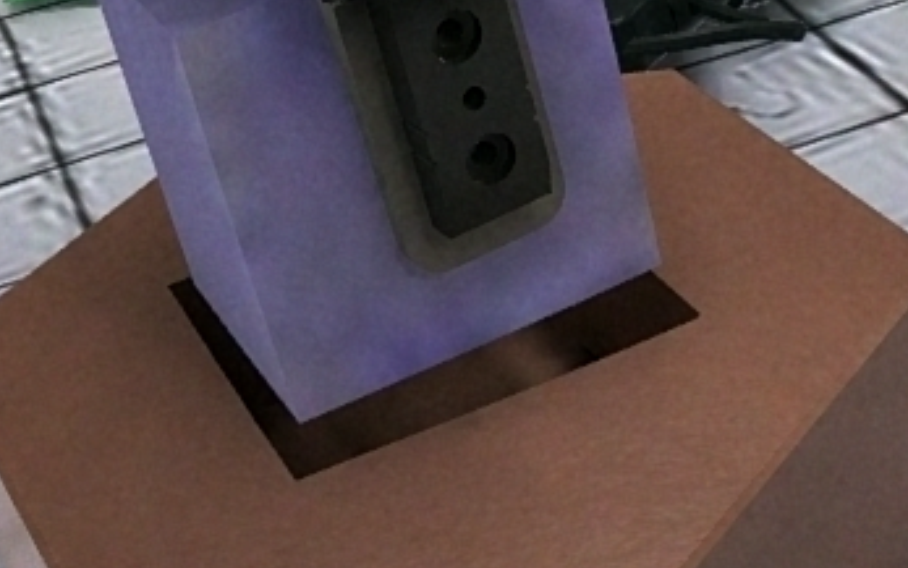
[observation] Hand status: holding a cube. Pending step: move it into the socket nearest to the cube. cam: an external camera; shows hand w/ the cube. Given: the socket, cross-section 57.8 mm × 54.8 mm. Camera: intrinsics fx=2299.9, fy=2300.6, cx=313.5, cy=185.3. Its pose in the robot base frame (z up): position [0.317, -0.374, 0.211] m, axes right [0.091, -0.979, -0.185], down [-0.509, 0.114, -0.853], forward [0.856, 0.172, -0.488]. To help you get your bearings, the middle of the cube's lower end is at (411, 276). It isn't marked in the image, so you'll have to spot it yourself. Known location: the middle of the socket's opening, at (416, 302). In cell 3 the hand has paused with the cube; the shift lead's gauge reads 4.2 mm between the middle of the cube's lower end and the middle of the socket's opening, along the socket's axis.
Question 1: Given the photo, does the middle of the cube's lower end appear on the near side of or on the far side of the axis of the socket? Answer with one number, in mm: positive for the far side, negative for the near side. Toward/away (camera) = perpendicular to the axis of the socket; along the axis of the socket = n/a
0.1

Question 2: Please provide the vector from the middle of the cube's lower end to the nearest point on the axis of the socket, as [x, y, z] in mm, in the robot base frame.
[-0.1, 0.0, 0.0]

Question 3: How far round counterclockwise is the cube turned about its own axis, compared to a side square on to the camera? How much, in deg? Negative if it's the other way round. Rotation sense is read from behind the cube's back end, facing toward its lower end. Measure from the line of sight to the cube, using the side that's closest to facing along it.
16

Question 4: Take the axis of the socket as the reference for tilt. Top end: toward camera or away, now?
away

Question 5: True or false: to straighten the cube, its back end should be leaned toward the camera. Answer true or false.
true

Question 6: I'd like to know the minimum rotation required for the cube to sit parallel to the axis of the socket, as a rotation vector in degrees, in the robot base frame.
[5, -4, 0]

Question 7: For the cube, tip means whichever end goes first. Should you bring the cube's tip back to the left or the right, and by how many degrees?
The left, 4°

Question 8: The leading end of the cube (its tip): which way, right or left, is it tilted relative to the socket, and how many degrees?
Right, 4°
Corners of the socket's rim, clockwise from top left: (154, 289), (513, 152), (706, 316), (299, 483)
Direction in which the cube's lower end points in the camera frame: [0.26, 0.87, 0.41]
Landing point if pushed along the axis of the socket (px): (416, 301)
